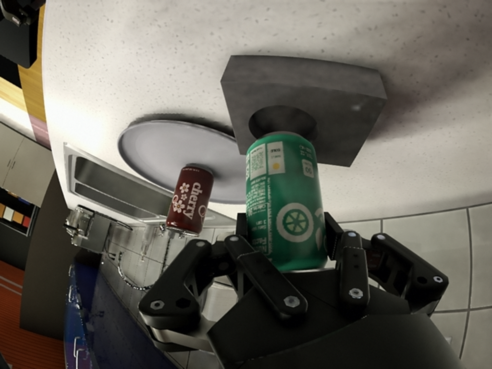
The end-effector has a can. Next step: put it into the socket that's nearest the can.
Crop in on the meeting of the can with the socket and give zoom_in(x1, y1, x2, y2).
zoom_in(120, 80, 340, 300)
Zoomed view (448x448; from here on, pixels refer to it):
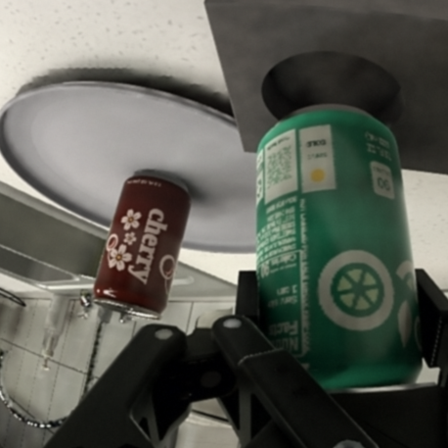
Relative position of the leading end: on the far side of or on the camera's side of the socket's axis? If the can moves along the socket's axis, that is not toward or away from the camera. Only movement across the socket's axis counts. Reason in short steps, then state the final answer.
Leading end at (325,137), socket at (332,101)
Gap along the axis ≈ 9.0 mm
Pushed straight in, it lands at (328,119)
Its miss has a component of 18.7 px away from the camera
Scale that way ≈ 1.42 px/mm
Offset = 18.7 / 1.42 = 13.2 mm
So: far side
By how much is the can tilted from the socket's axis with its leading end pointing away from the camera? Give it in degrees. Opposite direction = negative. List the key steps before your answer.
Leading end at (325,137)
50 mm back along its center line: (333,251)
If it were straight, that would be at (310,250)
The difference has a component of 0.8 px towards the camera
At about 0.88 px/mm, that's 0.8 / 0.88 = 0.9 mm
Its rear end leans asin(0.9 / 50) = 1° that way, so its leading end points away from the camera
So: 1
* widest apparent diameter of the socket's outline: 144 px
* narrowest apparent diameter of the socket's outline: 88 px
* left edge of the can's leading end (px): (269,138)
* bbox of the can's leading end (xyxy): [269, 102, 381, 165]
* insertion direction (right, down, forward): [0.18, -0.91, 0.38]
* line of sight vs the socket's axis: 52 degrees
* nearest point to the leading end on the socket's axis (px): (330,119)
